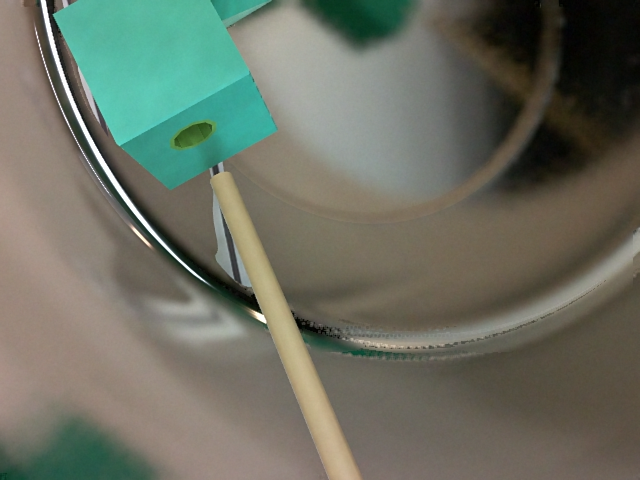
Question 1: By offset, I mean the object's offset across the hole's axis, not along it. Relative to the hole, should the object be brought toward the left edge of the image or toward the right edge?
It should be brought toward the left edge.
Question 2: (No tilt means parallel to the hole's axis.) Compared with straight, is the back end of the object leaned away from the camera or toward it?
Toward the camera
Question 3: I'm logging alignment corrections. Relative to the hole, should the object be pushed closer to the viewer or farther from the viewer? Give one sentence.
It should be pushed farther from the viewer.
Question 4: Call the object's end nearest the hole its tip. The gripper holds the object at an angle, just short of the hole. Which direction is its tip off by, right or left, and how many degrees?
Right, 5 degrees
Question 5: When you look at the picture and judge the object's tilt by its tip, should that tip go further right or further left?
The tip should go further left.
